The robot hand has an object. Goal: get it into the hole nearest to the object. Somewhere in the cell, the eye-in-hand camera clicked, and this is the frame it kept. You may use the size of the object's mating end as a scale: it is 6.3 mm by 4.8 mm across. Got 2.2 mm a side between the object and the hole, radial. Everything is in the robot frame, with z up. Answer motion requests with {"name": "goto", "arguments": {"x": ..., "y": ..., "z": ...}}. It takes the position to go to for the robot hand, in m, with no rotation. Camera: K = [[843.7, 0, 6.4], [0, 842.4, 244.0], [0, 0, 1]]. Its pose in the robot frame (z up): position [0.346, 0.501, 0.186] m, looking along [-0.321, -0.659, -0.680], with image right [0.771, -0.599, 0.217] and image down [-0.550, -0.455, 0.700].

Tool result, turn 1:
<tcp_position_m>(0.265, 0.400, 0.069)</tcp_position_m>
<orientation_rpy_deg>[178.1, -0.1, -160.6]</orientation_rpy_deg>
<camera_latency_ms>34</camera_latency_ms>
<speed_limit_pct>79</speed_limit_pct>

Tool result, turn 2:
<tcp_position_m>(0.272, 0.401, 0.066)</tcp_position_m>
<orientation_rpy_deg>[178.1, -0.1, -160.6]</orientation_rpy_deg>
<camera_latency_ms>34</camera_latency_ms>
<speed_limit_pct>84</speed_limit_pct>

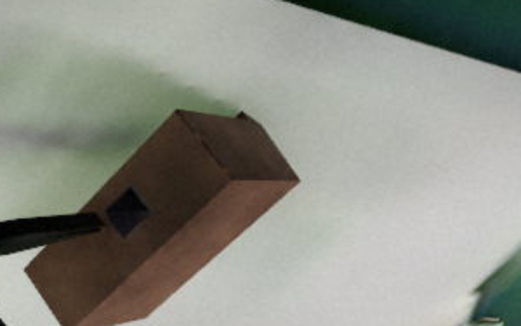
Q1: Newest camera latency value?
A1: 34 ms
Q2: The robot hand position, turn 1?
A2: (0.265, 0.400, 0.069)
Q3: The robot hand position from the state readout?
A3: (0.272, 0.401, 0.066)
